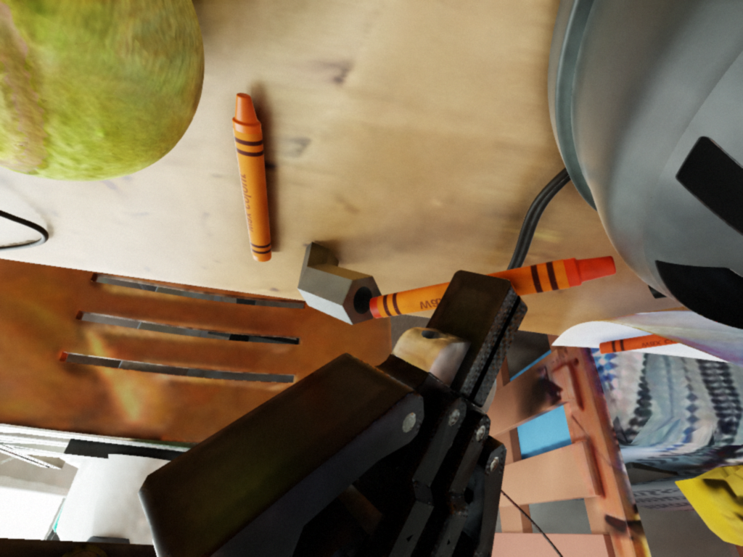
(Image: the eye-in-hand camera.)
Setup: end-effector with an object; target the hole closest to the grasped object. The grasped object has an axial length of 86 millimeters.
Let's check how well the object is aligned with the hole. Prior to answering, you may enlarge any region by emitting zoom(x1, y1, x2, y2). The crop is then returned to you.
zoom(330, 260, 450, 380)
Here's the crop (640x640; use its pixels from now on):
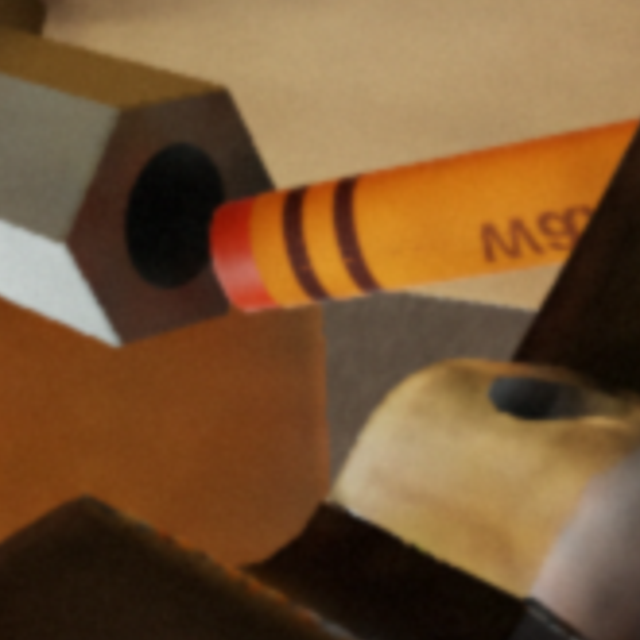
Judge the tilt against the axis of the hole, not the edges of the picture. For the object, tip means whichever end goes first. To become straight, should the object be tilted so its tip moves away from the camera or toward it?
It should be tilted so its tip moves away from the camera.
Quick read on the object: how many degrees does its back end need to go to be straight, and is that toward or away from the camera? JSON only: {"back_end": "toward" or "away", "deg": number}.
{"back_end": "toward", "deg": 5.6}
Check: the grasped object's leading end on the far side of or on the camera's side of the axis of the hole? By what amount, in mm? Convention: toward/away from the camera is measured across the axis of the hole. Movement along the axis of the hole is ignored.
Far side, 4.0 mm
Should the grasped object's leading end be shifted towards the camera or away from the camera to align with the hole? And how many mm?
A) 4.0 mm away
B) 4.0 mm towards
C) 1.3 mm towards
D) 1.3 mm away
B
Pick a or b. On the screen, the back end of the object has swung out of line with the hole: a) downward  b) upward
b
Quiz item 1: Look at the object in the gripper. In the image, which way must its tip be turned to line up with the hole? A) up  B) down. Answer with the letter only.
A
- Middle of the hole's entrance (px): [175, 216]
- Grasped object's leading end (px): [231, 258]
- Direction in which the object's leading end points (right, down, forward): [-0.80, 0.19, 0.57]
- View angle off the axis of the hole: 43.2°
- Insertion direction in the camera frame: [-0.66, -0.18, 0.73]
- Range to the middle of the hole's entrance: 15.5 cm
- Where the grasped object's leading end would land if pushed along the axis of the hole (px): [203, 248]
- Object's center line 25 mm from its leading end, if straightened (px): [471, 345]
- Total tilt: 24.7°
